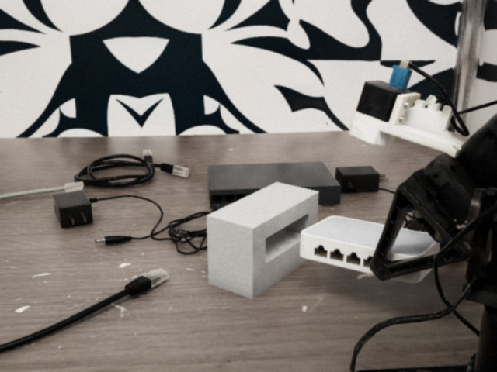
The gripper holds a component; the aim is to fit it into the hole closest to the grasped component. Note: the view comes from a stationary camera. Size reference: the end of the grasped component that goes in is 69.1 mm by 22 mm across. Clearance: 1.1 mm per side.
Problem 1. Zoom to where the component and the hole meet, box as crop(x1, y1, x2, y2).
crop(210, 100, 460, 350)
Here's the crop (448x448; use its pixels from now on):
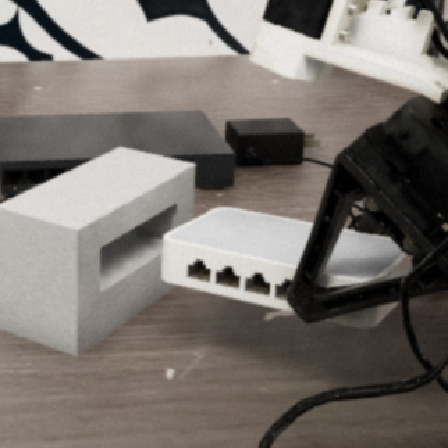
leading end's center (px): [189, 241]
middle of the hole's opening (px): [140, 246]
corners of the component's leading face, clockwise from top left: [160, 235], [217, 206], [214, 245], [158, 278]
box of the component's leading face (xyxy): [158, 206, 217, 278]
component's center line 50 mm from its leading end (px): [284, 261]
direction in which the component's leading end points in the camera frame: [-0.84, -0.15, 0.53]
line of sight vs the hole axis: 61 degrees
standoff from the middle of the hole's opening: 24.4 mm
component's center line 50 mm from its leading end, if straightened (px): [282, 266]
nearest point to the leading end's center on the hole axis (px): [181, 258]
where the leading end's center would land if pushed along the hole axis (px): [147, 229]

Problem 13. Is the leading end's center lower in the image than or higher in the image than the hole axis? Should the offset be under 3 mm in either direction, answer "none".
higher

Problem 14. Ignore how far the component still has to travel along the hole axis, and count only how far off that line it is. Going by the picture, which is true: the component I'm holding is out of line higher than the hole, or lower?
higher

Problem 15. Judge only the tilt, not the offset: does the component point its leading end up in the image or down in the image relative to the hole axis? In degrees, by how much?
down, 3 degrees

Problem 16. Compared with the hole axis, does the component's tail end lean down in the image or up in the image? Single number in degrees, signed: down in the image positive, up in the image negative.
-3

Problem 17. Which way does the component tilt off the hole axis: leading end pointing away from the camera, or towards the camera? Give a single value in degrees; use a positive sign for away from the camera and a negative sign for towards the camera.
-2

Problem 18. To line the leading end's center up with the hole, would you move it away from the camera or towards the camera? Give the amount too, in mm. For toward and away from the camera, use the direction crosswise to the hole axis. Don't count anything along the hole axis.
towards, 2.6 mm

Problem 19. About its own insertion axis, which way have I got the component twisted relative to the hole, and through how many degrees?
Clockwise, through 6 degrees.

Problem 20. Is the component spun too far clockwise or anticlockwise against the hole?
clockwise
